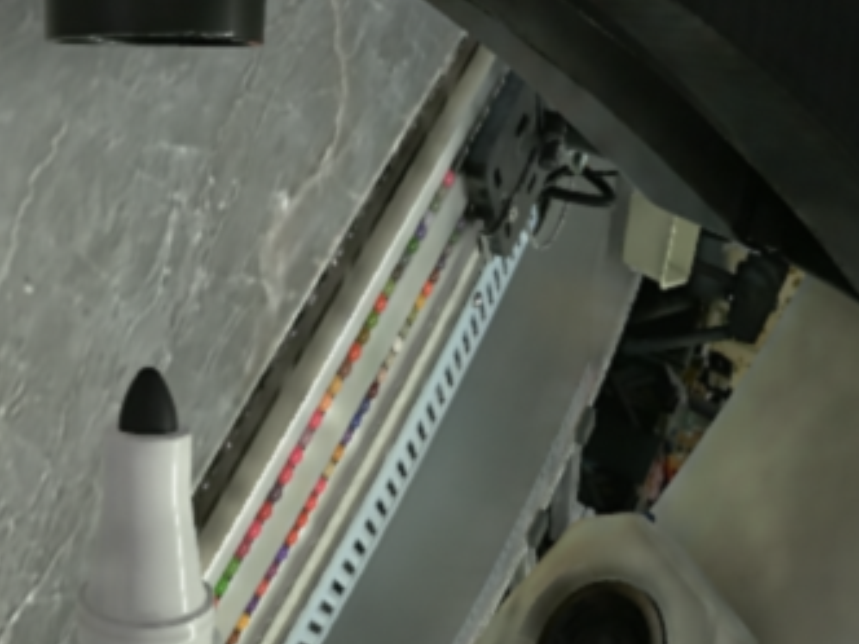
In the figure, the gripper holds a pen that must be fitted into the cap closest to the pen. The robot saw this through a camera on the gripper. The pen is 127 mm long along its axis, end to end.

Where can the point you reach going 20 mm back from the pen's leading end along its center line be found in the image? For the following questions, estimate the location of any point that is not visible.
(145, 600)

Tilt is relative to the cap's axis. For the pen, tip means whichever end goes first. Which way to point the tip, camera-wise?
Toward the camera.

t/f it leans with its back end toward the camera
true

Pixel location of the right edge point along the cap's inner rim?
(249, 45)

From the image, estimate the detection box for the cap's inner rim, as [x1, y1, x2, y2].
[57, 35, 250, 46]

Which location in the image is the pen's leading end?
(148, 366)

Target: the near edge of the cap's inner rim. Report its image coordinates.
(153, 35)

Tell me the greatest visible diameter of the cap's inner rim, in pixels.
192 px

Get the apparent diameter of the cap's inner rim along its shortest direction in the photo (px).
10 px

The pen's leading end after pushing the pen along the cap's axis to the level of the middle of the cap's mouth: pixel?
(154, 40)

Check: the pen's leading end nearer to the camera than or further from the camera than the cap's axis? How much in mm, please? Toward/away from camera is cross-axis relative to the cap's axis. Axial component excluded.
Hard to tell from this view: probably between 7.0 mm nearer and 7.0 mm further. A closer look or another angle would help.

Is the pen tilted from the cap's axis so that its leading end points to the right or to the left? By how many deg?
0°

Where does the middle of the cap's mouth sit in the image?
(153, 40)
